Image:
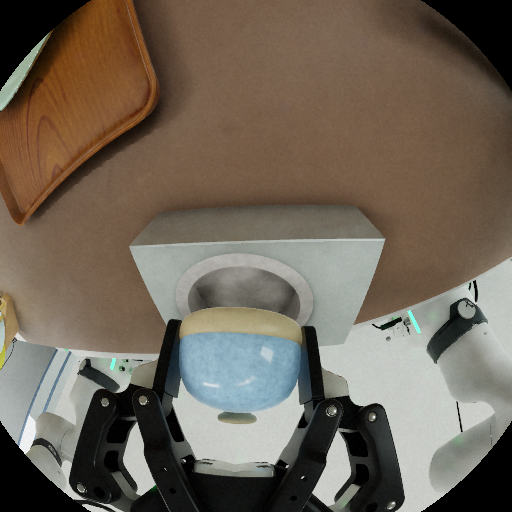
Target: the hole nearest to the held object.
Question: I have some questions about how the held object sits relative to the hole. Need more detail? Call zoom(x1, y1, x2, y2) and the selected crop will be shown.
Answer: zoom(100, 170, 370, 440)
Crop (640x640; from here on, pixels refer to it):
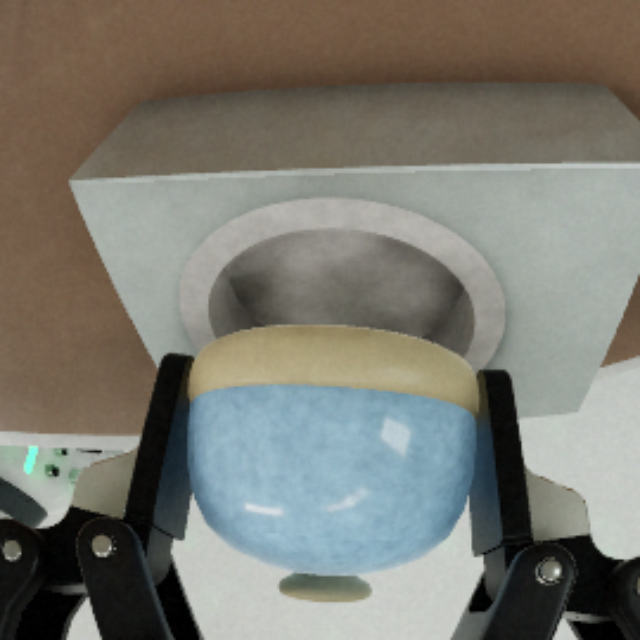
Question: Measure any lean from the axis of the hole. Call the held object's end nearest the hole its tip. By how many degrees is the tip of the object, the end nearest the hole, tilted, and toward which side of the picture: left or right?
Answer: 2° to the left
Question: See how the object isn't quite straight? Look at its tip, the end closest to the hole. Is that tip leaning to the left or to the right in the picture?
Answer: Left
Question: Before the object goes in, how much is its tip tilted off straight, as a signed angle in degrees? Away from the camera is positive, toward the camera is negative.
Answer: -17°
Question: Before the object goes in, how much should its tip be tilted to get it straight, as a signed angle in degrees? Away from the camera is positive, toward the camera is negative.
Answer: +17°
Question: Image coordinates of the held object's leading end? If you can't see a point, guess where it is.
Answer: (334, 375)
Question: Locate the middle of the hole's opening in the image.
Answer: (340, 334)
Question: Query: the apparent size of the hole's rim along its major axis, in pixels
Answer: 268 px
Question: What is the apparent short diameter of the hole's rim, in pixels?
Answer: 174 px
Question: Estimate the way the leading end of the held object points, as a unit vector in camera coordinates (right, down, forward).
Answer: [0.02, -0.79, 0.61]
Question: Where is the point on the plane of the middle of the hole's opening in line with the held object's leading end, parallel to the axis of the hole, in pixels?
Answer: (338, 334)
